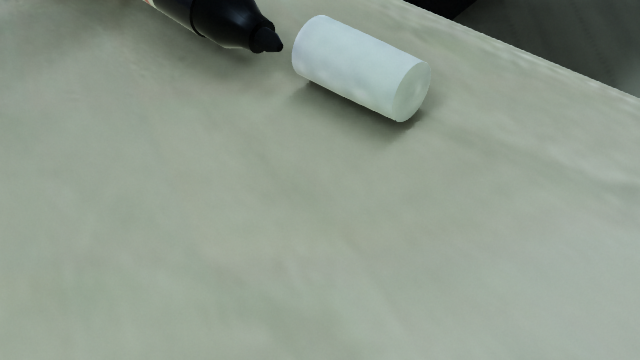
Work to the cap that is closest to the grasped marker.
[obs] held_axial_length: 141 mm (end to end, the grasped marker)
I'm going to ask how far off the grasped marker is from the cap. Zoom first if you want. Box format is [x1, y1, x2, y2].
[160, 0, 380, 220]
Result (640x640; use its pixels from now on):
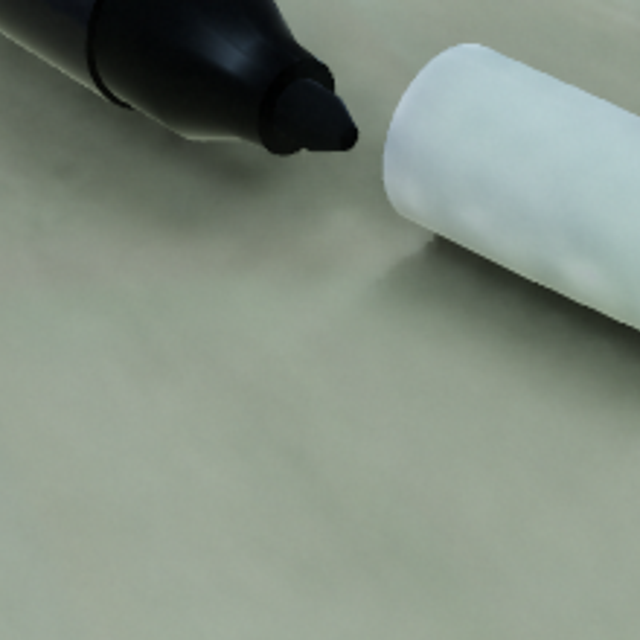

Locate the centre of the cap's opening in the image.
(446, 133)

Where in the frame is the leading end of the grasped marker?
(352, 140)

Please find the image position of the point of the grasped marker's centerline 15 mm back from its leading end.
(225, 65)

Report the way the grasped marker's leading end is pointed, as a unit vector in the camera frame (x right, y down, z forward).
[0.70, 0.50, -0.50]

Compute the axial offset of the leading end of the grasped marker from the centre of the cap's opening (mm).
3

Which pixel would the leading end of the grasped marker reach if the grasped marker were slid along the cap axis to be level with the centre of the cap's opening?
(379, 154)

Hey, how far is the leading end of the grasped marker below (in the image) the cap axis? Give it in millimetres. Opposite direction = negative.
4

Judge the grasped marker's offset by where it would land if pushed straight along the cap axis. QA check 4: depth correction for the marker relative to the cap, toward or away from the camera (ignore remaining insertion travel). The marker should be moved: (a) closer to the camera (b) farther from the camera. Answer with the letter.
b

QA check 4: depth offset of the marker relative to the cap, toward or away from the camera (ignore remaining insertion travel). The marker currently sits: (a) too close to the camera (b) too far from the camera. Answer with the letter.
a

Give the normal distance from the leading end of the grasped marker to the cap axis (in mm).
8
